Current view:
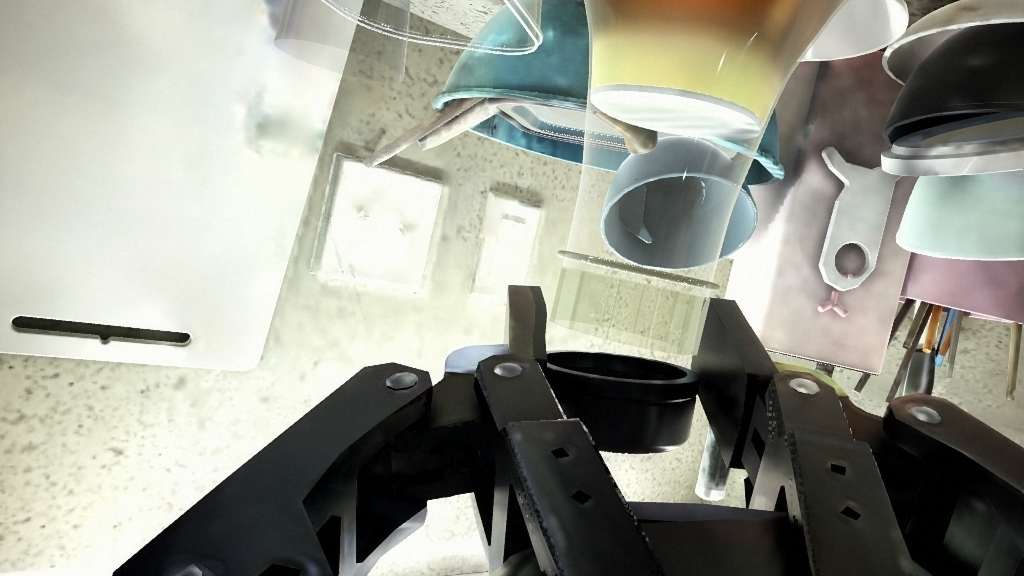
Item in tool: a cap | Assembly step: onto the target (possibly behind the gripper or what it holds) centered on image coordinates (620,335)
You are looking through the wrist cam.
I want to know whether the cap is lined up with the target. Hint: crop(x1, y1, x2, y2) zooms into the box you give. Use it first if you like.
crop(460, 270, 710, 520)
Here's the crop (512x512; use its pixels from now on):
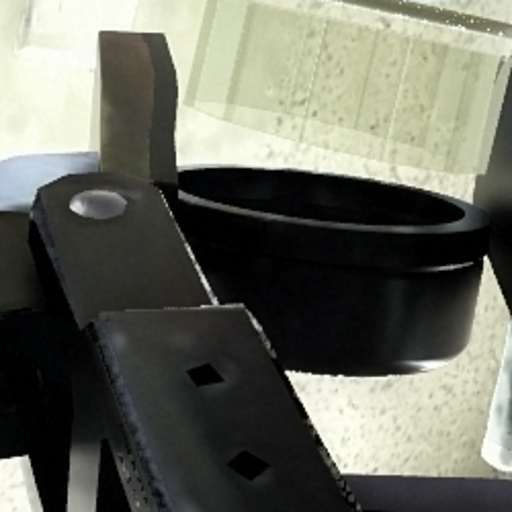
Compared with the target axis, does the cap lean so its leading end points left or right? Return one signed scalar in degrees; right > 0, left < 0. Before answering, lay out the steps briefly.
Leading end at [314, 194]
10 mm back along its center line: [305, 280]
If it were straight, that would be at [295, 279]
The difference has a component of 10.7 px right
At about 8.89 px/mm, that's 10.7 / 8.89 = 1.2 mm
Its rear end leans asin(1.2 / 10) = 7° that way, so its leading end points left
So: -7
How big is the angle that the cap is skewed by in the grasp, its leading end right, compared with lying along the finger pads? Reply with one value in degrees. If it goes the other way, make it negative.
1
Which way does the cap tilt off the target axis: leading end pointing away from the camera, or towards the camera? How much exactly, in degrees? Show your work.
Leading end at [314, 194]
10 mm back along its center line: [305, 280]
If it were straight, that would be at [295, 279]
The difference has a component of 0.4 px away from the camera
At about 1.6 px/mm, that's 0.4 / 1.6 = 0.2 mm
Its rear end leans asin(0.2 / 10) = 1° that way, so its leading end points towards the camera
So: towards, 1 deg
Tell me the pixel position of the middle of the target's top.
[328, 134]
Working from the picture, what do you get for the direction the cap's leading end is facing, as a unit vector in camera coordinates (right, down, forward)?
[0.10, -0.99, -0.06]
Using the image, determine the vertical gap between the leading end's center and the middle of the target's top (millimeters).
6.9 mm
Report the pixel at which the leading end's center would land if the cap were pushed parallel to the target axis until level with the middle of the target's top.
[328, 135]
